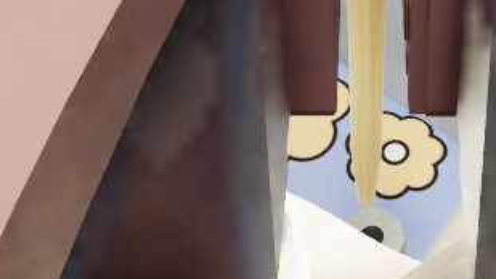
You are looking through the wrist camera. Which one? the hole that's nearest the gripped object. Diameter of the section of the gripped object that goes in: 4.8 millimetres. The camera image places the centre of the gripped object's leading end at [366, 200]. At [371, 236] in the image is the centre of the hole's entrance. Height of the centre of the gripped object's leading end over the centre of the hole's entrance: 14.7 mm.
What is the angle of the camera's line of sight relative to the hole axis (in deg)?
28 degrees
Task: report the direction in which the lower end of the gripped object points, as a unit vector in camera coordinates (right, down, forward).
[0.02, 0.65, 0.76]
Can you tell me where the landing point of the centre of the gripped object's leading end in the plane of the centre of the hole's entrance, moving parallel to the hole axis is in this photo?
[372, 234]
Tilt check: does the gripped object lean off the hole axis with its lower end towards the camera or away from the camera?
Away
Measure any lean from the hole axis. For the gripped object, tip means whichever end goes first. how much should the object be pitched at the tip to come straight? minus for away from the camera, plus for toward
+6°
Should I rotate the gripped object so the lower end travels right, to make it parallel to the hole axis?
Yes
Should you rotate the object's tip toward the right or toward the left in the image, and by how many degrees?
Toward the right, 5°
